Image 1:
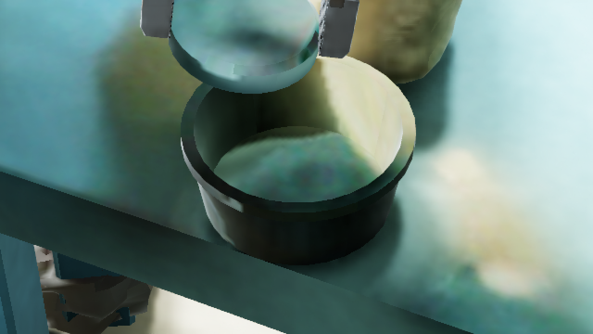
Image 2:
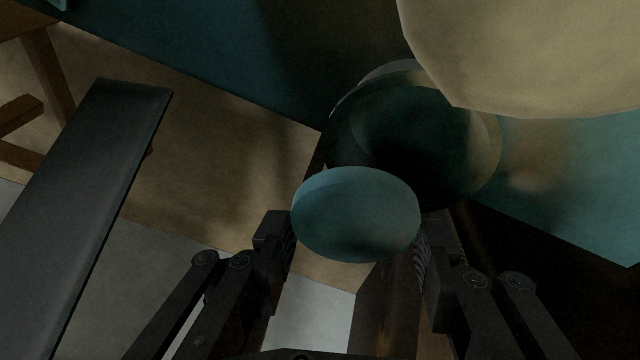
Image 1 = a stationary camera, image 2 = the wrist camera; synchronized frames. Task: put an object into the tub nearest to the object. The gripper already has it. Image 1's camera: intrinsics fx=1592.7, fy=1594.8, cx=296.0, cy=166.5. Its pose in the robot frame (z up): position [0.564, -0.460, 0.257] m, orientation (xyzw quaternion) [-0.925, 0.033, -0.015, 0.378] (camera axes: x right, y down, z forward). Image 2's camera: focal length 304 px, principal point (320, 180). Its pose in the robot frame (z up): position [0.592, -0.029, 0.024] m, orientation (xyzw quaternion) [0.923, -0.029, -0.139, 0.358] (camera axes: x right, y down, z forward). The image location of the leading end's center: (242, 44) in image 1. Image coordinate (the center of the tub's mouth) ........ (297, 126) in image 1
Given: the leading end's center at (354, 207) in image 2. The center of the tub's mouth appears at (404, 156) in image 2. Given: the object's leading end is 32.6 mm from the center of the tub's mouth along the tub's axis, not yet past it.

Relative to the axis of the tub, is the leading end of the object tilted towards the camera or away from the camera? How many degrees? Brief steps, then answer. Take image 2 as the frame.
If it were straight, the object would be seen about 48° from end-on
It's seen about 50° from end-on
Its back end leans 50 - 48 = 2° away from the camera, so its leading end points towards the camera
Final answer: Towards, 2 degrees

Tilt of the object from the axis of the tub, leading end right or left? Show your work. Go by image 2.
Leading end at (354, 207)
10 mm back along its center line: (353, 230)
If it were straight, that would be at (349, 229)
The difference has a component of 3.8 px right
At about 2.99 px/mm, that's 3.8 / 2.99 = 1.3 mm
Its back end leans asin(1.3 / 10) = 7° that way, so its leading end points left
Final answer: Left
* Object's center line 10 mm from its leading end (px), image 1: (246, 19)
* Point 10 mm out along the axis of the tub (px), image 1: (298, 102)
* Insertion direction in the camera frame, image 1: [0.00, 0.70, 0.71]
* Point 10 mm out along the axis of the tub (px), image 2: (403, 172)
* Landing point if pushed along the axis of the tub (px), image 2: (366, 152)
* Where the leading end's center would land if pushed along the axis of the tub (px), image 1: (245, 124)
